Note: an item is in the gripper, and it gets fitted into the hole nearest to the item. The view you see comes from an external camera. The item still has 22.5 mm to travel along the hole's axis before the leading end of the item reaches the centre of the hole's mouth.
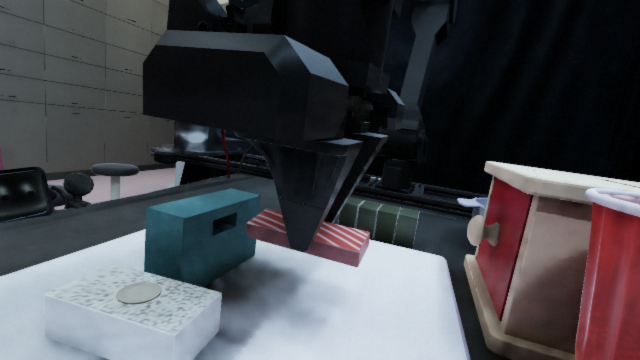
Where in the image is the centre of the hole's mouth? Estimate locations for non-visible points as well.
(225, 223)
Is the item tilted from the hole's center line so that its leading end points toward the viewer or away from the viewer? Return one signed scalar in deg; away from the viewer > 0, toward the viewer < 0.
1
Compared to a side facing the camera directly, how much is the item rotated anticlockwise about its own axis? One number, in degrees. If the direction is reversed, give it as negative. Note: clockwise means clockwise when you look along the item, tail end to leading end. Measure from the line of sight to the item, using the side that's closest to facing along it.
34
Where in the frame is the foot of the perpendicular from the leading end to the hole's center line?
(253, 231)
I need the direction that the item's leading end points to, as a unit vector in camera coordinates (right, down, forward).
[-0.92, -0.17, 0.36]
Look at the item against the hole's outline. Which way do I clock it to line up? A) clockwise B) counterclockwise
A
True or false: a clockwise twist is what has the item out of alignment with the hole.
False
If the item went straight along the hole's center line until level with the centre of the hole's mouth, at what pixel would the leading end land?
(229, 214)
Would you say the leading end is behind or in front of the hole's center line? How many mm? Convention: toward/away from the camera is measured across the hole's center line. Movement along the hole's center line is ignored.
behind, 1.1 mm
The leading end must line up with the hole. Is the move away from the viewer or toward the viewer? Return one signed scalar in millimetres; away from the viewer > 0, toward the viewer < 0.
-1.1
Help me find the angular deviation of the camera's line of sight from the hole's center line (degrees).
56°
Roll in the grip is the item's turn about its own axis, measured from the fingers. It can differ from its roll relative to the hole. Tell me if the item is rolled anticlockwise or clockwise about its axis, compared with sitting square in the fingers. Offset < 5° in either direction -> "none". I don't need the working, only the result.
anticlockwise
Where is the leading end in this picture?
(256, 221)
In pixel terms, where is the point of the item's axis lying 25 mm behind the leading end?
(289, 230)
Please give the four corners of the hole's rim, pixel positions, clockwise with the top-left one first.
(213, 220), (237, 212), (236, 226), (212, 236)
